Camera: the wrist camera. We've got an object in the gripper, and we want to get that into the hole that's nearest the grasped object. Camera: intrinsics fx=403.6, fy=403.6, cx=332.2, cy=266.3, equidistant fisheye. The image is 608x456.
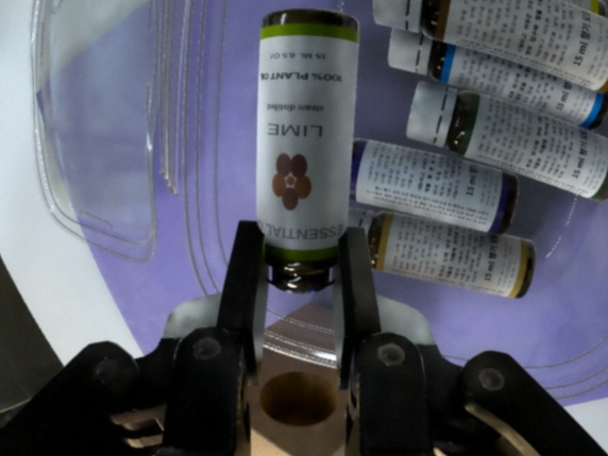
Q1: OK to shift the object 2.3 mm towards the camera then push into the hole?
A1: No. That move goes the wrong way. Move the object 2.3 mm away from the camera. Then guide it straight in.
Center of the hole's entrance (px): (298, 397)
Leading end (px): (300, 280)
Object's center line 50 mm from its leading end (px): (306, 95)
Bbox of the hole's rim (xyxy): [259, 371, 338, 426]
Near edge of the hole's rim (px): (298, 426)
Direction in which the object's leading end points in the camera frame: [-0.05, 0.91, 0.40]
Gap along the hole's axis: 46.9 mm
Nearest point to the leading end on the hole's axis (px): (301, 277)
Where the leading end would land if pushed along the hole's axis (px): (297, 401)
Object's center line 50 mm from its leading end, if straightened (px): (308, 95)
